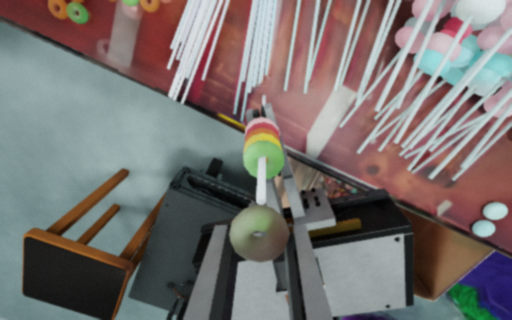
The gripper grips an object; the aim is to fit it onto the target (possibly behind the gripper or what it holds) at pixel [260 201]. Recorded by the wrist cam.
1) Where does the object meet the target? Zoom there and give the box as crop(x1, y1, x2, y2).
crop(220, 170, 320, 270)
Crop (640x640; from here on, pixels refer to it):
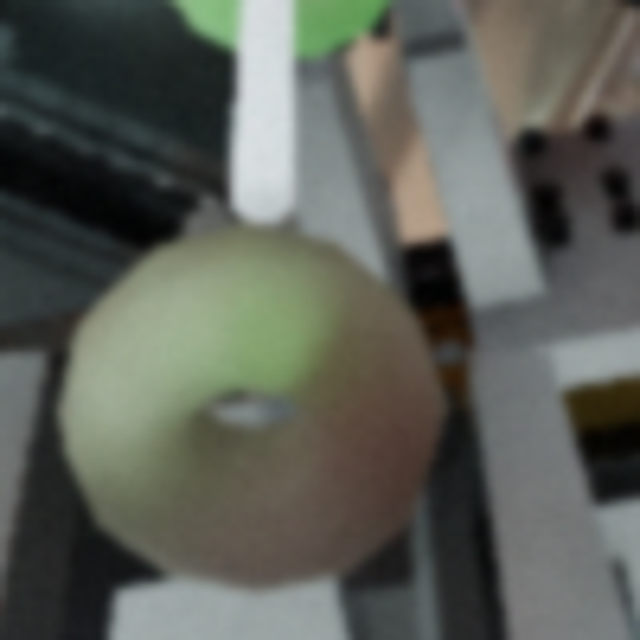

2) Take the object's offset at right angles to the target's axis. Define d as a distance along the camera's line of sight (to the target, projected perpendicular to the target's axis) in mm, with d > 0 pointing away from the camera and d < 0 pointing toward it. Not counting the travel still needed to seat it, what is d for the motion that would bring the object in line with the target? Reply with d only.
-7.9
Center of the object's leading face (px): (254, 358)
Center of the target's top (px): (260, 202)
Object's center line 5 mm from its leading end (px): (250, 425)
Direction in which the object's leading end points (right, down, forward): [0.05, -0.36, 0.93]
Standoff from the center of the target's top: 2.3 mm
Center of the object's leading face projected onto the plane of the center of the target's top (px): (255, 328)
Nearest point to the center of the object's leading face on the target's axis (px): (259, 230)
